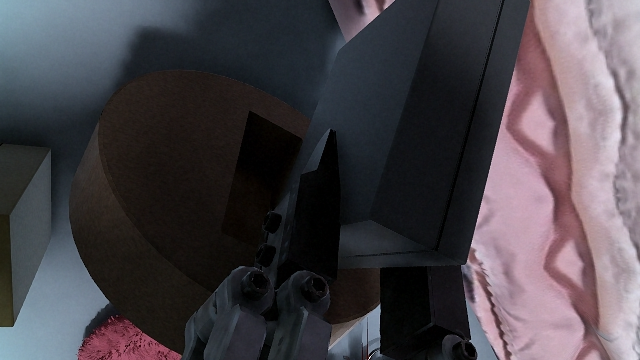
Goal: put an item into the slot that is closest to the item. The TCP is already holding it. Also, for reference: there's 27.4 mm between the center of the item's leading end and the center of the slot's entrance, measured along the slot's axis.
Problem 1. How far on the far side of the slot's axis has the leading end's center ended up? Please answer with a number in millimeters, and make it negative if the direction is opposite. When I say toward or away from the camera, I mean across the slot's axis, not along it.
-1.6

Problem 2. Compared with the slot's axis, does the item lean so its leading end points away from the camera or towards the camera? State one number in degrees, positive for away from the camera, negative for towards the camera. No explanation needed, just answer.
35

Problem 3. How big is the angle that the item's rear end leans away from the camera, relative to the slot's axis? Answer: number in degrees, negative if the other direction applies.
-35

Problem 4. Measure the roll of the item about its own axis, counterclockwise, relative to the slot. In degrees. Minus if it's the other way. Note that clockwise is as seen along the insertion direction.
0
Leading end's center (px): [335, 154]
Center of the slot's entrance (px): [269, 177]
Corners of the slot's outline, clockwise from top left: [249, 110], [302, 138], [295, 265], [220, 232]
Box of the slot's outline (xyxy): [220, 110, 302, 265]
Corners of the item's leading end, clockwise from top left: [338, 49], [395, 84], [333, 270], [264, 239]
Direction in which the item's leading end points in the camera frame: [-0.42, 0.17, 0.89]
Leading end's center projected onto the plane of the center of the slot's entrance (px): [297, 202]
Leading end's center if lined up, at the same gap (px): [305, 128]
